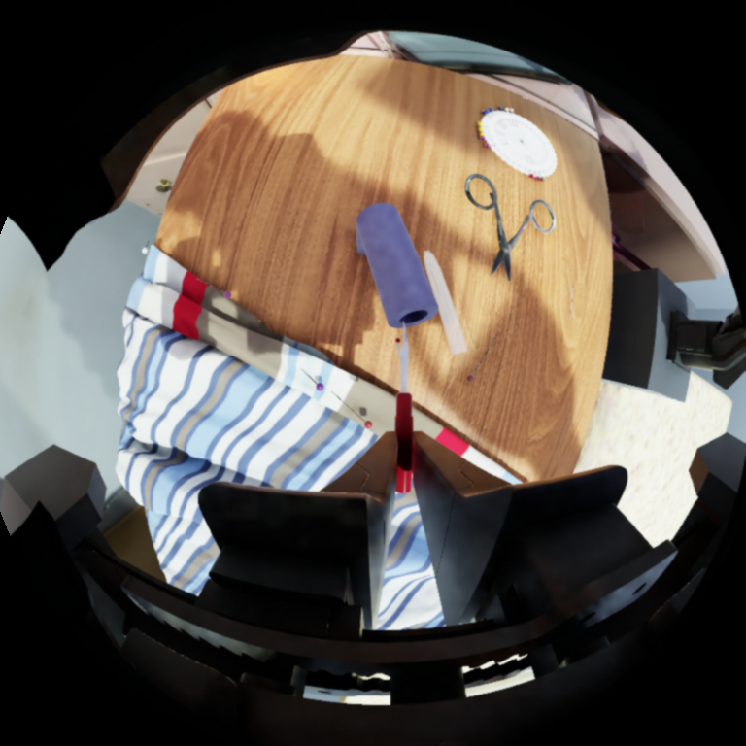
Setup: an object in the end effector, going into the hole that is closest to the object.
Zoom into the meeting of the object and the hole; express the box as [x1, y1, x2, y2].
[350, 300, 450, 400]
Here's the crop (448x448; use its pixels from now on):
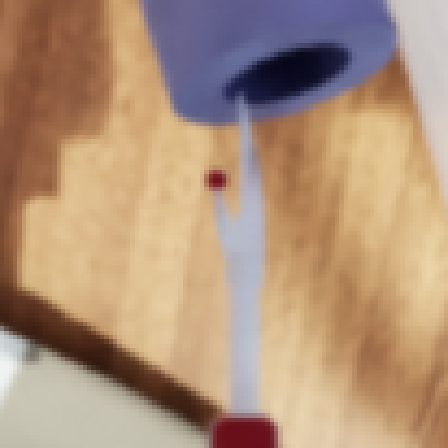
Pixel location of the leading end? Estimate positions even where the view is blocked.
(241, 94)
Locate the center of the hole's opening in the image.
(286, 76)
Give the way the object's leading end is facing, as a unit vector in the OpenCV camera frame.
[-0.01, -1.00, 0.01]
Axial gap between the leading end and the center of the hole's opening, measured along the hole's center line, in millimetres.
1 mm
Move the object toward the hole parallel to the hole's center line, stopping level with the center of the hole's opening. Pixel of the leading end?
(239, 87)
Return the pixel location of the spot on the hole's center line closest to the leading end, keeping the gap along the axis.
(289, 83)
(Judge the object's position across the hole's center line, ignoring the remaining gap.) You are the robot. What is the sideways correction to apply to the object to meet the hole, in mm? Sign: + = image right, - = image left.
+4 mm
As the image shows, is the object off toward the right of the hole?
No
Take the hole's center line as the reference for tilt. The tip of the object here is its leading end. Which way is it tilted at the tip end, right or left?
right
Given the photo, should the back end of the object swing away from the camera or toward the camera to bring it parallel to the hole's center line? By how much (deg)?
toward, 8 degrees
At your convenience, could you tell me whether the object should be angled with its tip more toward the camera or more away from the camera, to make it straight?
Away
